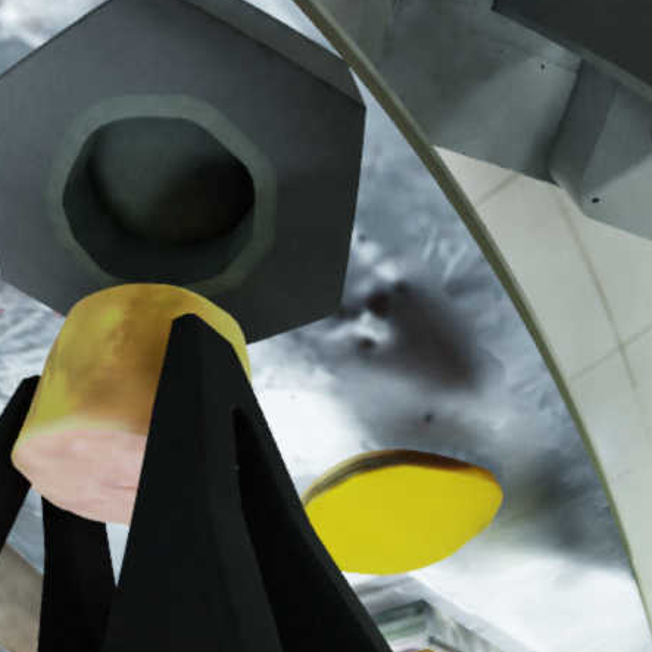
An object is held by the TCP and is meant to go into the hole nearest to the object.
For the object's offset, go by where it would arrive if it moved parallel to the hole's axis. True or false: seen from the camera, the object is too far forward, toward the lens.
False
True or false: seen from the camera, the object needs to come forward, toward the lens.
True
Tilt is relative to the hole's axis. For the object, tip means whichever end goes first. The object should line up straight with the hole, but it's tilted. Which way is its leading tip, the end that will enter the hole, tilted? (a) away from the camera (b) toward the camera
b
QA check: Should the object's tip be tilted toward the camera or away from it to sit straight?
The tip should be tilted 6° away from the camera.
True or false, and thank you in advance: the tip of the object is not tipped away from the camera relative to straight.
True
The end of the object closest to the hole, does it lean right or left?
It leans left.
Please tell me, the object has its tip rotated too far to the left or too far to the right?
Too far to the left.
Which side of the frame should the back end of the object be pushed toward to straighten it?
Left
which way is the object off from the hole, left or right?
right
